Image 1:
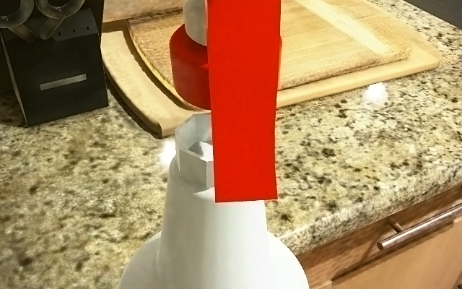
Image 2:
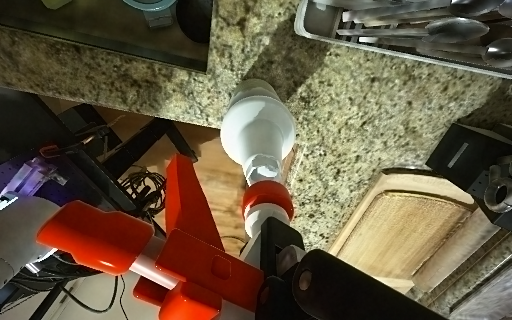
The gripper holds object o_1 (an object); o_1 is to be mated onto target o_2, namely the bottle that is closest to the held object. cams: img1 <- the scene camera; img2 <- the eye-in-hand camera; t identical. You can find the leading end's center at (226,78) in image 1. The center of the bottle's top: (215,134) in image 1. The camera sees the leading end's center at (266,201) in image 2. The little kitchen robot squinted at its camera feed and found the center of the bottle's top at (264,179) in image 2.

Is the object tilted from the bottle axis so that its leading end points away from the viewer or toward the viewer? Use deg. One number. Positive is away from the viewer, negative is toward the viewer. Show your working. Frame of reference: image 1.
Leading end at (226,78)
20 mm back along its center line: (224,19)
If it were straight, that would be at (227,17)
The difference has a component of 2.1 px toward the viewer
At about 1.5 px/mm, that's 2.1 / 1.5 = 1.4 mm
Its tail end leans asin(1.4 / 20) = 4° that way, so its leading end points away from the viewer
So: 4
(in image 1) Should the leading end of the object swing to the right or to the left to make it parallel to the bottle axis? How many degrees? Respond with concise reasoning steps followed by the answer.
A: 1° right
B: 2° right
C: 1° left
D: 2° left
Leading end at (226,78)
20 mm back along its center line: (224,19)
If it were straight, that would be at (227,17)
The difference has a component of 2.9 px to the left
At about 3.52 px/mm, that's 2.9 / 3.52 = 0.8 mm
Its tail end leans asin(0.8 / 20) = 2° that way, so its leading end points to the right
So: D
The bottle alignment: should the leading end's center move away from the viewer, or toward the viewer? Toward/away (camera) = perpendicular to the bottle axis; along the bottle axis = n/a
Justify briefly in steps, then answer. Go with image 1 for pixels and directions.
Image 1: leading end at (226,78), bottle at (215,134)
Image 2: leading end at (266,201), bottle at (264,179)
Let g be the gap along the axis, d the offset away from image 1's camera, and s the offset to the right in image 1
s ≈ 3.4 mm
In image 1 it looks 17.5 mm out along the axis: 0.79 g + 0.61 d - 0.01 s = 17.5
In image 2 it looks -0.3 mm across the axis (right is positive): 0.67 d - 0.74 s = -0.3
Solving: g = 19.6 mm, d = 3.3 mm
So: Toward
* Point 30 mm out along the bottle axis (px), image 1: (215,53)
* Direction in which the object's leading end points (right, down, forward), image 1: [0.01, 0.73, 0.68]
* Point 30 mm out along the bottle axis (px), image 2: (267,206)
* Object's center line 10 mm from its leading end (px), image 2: (267,210)
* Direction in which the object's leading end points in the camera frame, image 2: [-0.01, -0.41, 0.91]
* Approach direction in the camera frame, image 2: [-0.04, -0.48, 0.87]
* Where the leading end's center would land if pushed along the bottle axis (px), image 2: (264,184)
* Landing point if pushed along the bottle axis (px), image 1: (225,128)
